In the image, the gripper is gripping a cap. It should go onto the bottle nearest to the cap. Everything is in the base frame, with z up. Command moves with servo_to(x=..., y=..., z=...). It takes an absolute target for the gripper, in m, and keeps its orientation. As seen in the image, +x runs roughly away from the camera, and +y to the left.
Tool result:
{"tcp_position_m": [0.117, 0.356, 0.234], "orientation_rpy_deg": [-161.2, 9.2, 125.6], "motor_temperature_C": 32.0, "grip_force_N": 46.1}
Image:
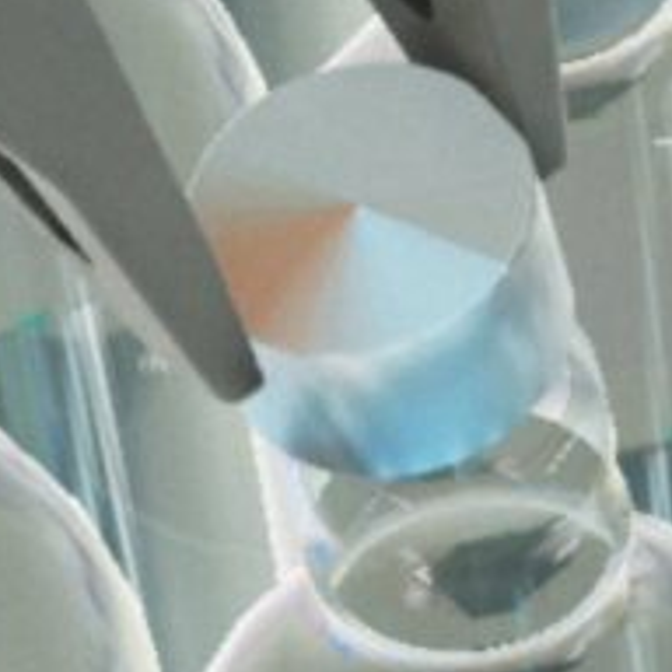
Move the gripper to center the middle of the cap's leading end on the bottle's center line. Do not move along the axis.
servo_to(x=0.114, y=0.353, z=0.234)
